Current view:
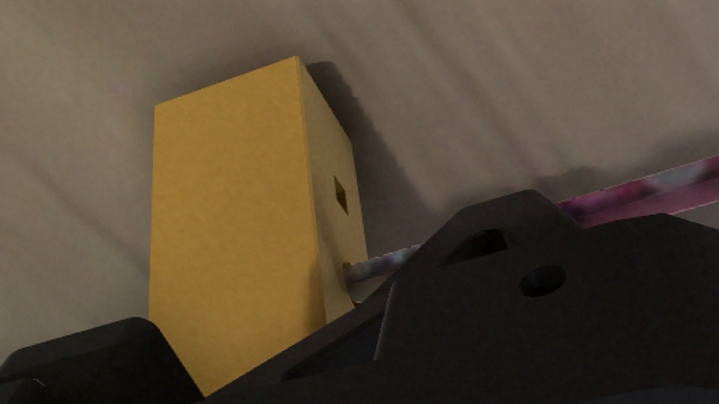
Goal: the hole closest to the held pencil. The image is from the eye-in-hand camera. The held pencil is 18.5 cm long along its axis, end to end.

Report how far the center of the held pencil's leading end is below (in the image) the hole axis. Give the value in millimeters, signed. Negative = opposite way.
0.0

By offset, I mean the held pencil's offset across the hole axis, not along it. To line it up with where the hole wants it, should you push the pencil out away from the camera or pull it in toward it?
Push out

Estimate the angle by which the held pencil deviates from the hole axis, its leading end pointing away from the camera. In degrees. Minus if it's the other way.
6

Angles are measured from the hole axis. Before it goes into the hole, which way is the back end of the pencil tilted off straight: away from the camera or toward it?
The back end is tilted 6° toward the camera.
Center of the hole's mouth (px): (352, 284)
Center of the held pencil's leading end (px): (351, 284)
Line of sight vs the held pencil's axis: 69°
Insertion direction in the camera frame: [-0.93, 0.29, 0.22]
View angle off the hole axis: 76°
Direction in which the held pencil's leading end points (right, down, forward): [-0.90, 0.29, 0.32]
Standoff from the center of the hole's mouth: 1.0 mm
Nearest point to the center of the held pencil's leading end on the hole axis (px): (357, 283)
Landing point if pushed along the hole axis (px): (346, 286)
